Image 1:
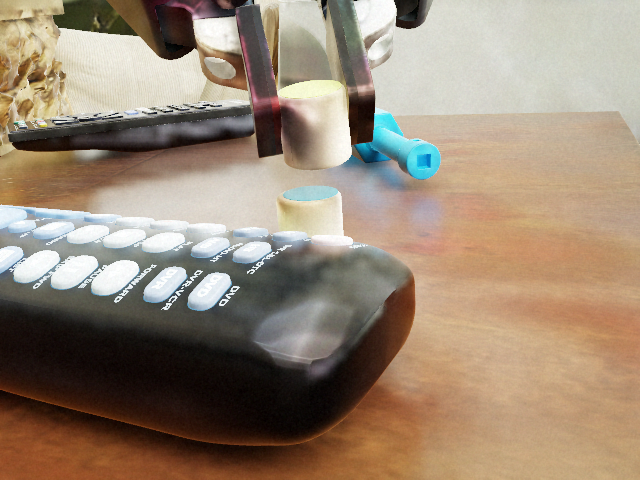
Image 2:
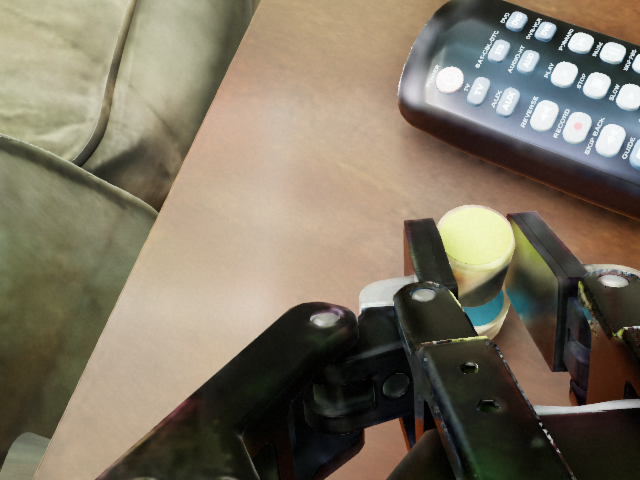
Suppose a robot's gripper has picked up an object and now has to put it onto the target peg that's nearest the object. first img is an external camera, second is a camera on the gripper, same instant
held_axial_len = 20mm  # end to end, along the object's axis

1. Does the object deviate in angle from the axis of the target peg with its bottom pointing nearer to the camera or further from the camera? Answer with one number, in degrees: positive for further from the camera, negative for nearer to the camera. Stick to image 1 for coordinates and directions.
9
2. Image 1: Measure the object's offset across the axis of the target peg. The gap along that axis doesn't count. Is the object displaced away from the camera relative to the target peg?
No
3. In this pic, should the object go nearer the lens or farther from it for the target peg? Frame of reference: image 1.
Farther
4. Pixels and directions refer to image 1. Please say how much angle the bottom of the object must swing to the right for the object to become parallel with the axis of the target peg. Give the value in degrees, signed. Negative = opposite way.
-3
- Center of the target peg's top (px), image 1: [308, 193]
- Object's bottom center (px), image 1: [318, 158]
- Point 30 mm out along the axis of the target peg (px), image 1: [300, 83]
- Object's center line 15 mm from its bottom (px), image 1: [311, 105]
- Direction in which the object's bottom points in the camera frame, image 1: [0.11, 0.88, 0.46]
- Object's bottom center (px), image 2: [466, 276]
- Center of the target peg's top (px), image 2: [476, 293]
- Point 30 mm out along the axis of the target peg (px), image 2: [488, 249]
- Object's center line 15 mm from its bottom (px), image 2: [473, 245]
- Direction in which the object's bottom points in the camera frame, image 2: [0.06, 0.54, 0.84]
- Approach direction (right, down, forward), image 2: [0.11, 0.41, 0.91]
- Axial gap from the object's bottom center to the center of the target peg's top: 9.8 mm
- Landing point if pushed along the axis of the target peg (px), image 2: [463, 289]
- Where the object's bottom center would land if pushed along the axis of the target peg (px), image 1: [320, 193]
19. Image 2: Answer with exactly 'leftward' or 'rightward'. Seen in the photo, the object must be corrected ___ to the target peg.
rightward
